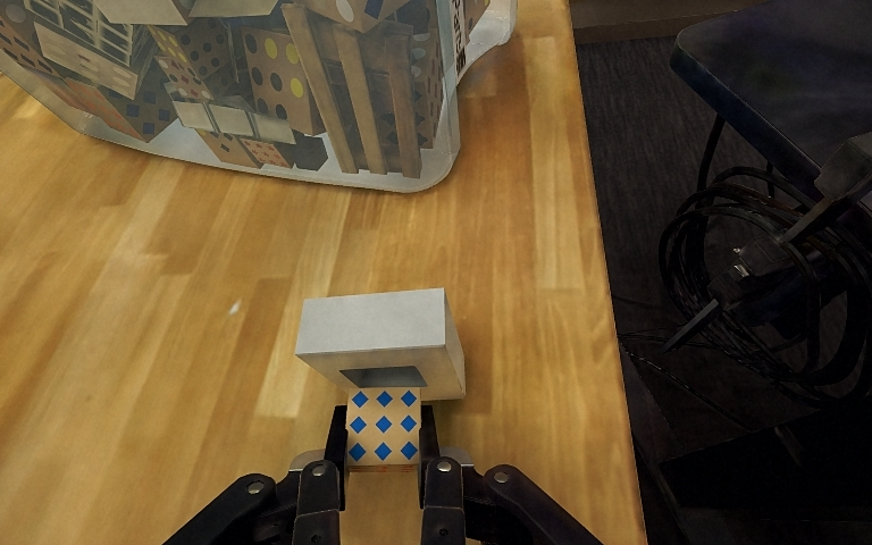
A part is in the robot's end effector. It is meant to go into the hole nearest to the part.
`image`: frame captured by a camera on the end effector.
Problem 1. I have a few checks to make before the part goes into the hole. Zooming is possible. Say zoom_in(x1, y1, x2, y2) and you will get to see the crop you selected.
zoom_in(300, 320, 450, 470)
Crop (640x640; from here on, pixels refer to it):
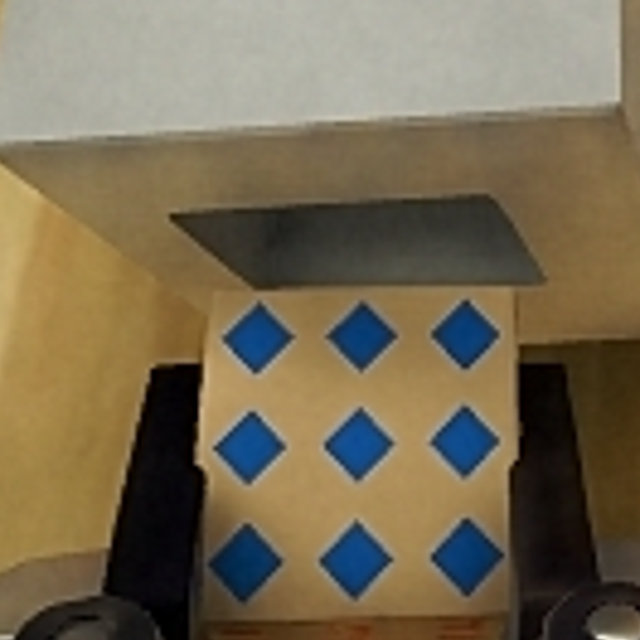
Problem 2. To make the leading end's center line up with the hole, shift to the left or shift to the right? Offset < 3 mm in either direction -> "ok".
ok
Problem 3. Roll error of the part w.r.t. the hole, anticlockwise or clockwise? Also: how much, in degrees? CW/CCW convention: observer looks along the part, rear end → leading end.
14 degrees clockwise
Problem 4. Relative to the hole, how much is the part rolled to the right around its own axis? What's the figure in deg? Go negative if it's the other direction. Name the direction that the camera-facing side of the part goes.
14
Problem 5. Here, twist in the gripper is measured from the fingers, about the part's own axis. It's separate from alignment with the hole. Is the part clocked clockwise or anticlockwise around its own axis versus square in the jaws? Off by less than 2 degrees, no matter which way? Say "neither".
neither
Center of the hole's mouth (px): (369, 251)
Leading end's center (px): (367, 316)
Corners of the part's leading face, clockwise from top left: (210, 276), (518, 281), (501, 350), (234, 347)
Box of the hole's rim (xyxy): [161, 193, 551, 299]
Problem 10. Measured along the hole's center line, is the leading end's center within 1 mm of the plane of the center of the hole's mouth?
No
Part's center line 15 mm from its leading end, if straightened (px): (359, 466)
